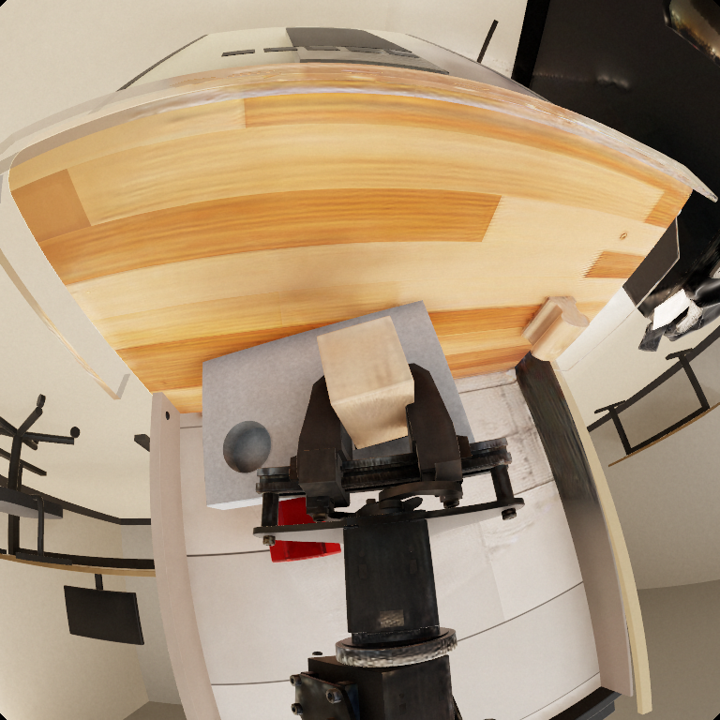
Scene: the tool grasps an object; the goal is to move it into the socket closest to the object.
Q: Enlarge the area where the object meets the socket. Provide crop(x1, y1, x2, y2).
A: crop(290, 340, 470, 520)
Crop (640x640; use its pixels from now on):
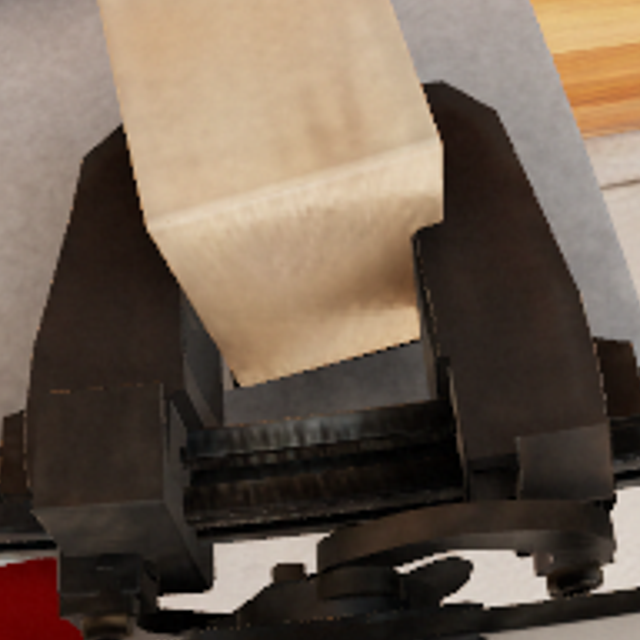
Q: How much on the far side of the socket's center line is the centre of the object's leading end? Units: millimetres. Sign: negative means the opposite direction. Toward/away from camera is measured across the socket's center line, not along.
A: -1.8
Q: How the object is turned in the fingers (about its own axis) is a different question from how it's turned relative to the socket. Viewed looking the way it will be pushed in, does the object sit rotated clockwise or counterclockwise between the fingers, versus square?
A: counterclockwise
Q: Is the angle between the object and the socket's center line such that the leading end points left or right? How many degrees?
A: 1° left
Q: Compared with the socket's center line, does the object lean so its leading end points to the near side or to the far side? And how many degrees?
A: 0°
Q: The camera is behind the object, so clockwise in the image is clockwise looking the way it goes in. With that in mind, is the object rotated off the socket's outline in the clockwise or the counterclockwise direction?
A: It's rotated off in the counterclockwise direction.
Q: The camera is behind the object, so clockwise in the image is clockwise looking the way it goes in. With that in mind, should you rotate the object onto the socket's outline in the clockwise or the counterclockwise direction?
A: Rotate it in the clockwise direction.
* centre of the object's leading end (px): (316,267)
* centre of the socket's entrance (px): (303,267)
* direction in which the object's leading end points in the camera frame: [0.14, 0.48, 0.86]
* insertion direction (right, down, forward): [0.16, 0.47, 0.87]
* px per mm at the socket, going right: 6.8
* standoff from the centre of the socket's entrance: 3.1 mm
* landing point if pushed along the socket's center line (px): (318,274)
